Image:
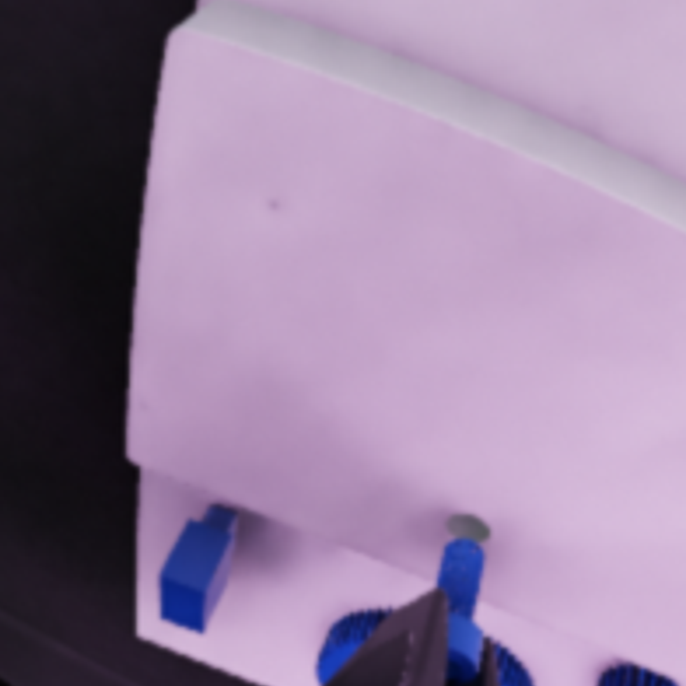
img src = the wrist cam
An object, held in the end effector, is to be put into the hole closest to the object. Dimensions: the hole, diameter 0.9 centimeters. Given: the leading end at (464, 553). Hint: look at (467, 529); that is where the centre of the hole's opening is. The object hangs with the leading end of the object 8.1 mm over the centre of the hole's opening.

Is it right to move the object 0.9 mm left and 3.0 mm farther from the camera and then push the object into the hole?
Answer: No. Tilt the object's back end 5° left and 6° farther from the camera, pivoting on its leading end. Then make that move, and guide it straight in.

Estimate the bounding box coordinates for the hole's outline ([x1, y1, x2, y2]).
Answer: [445, 514, 489, 543]

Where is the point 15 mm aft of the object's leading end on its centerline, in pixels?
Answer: (453, 612)

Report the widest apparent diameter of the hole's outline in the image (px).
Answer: 44

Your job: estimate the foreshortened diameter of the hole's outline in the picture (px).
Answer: 27

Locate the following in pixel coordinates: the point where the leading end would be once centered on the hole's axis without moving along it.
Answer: (457, 560)

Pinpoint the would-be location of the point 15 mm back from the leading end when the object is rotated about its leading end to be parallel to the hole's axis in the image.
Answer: (445, 614)

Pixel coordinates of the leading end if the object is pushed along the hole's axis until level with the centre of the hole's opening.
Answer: (474, 522)
